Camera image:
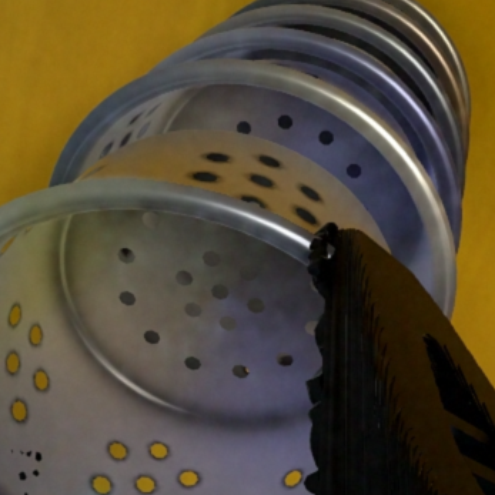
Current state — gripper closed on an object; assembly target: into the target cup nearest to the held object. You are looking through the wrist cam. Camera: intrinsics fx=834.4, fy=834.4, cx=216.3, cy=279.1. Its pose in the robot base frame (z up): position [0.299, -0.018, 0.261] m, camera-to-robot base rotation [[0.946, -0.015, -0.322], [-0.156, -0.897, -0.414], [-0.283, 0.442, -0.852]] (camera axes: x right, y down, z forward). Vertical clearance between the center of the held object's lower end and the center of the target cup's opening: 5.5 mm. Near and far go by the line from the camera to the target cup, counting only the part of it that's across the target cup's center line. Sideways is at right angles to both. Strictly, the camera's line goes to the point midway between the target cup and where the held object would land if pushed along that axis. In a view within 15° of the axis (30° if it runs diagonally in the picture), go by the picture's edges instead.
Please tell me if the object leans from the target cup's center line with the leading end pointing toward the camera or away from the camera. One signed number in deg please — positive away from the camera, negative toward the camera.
-3
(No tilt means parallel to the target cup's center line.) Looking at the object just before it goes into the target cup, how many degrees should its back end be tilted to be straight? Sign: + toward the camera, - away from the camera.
+3°
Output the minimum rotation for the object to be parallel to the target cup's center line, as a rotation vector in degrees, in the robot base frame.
[-6, -3, 0]
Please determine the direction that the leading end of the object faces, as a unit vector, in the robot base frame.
[-0.05, 0.10, -0.99]
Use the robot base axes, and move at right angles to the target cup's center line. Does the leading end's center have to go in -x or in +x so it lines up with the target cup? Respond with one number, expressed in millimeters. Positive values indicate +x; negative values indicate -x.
1
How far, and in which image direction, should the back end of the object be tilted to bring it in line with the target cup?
6° to the left
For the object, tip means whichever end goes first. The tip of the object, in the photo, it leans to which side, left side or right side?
left
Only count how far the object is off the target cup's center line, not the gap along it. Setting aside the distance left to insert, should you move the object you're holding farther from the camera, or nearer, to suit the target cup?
Nearer
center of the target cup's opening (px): (235, 276)
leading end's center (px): (220, 290)
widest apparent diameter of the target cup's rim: 388 px
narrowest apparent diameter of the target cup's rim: 337 px
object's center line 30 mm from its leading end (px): (175, 405)
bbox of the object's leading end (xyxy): [55, 126, 398, 423]
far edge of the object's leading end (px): (153, 399)
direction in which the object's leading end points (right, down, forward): [0.22, -0.53, 0.82]
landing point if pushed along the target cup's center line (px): (229, 276)
